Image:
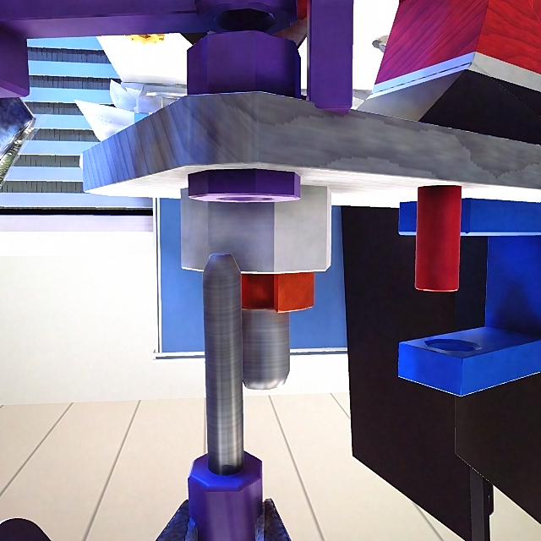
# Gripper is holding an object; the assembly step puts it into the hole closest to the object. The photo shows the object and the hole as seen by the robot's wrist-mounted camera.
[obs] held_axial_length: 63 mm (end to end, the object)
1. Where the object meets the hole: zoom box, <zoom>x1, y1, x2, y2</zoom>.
<zoom>50, 150, 340, 440</zoom>
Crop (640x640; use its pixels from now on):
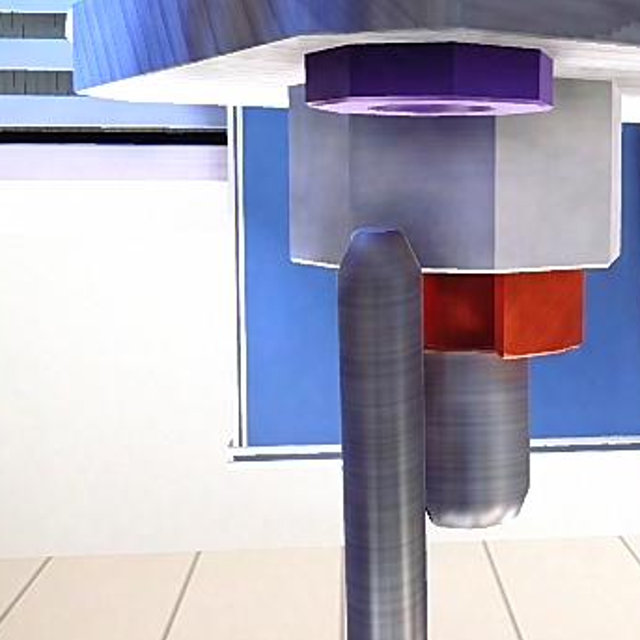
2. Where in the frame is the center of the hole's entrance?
[431, 108]
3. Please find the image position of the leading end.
[378, 229]
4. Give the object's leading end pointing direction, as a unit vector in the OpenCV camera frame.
[0.00, -0.99, -0.17]
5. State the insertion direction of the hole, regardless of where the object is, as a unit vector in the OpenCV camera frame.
[0.00, -1.00, -0.08]
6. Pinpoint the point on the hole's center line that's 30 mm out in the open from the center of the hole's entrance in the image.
[432, 485]
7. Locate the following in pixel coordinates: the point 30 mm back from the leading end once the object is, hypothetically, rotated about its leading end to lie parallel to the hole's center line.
[380, 587]
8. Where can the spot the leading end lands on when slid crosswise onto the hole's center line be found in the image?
[432, 231]
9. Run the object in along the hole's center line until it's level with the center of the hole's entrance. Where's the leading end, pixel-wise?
[377, 110]
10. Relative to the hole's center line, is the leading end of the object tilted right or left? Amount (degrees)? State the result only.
left, 1 degree
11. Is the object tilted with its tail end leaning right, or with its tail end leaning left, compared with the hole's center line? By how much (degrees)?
right, 1 degree
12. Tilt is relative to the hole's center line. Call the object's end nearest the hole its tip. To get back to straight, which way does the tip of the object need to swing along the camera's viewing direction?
Away from the camera
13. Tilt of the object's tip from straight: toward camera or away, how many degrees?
Toward, 5°
